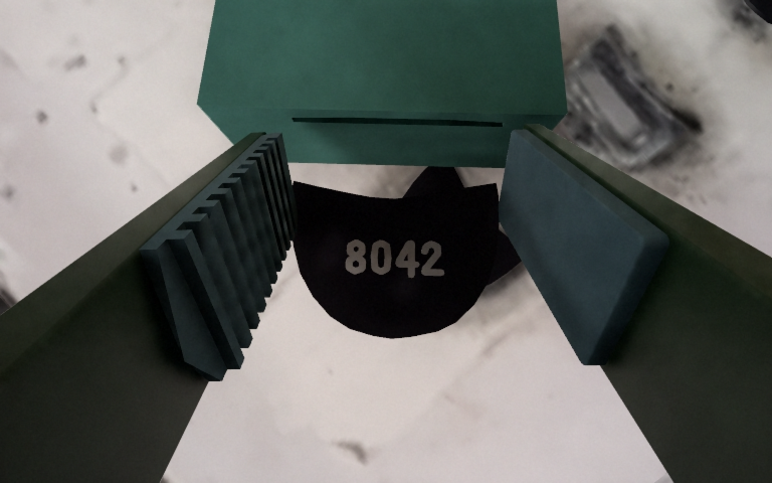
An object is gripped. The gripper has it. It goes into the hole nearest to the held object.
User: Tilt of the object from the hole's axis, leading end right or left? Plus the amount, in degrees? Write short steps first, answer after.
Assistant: Leading end at (394, 180)
30 mm back along its center line: (391, 297)
If it were straight, that would be at (391, 297)
The difference has a component of 0.4 px right
At about 4.06 px/mm, that's 0.4 / 4.06 = 0.1 mm
Its tail end leans asin(0.1 / 30) = 0° that way
Final answer: 0 degrees
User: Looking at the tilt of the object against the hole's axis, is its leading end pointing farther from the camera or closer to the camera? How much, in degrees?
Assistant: closer, 9 degrees
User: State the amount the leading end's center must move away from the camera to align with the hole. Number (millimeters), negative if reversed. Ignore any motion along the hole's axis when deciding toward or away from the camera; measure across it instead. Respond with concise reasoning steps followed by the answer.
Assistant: Leading end at (394, 180), hole at (397, 121)
Gap along the axis ≈ 14.4 mm
Pushed straight in, it lands at (396, 130)
Its miss has a component of 9.3 px farther from the camera
Scale that way ≈ 2.14 px/mm
Offset = 9.3 / 2.14 = 4.3 mm
Final answer: -4.3
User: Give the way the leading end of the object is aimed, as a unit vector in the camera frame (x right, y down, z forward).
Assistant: [0.03, -1.00, 0.07]
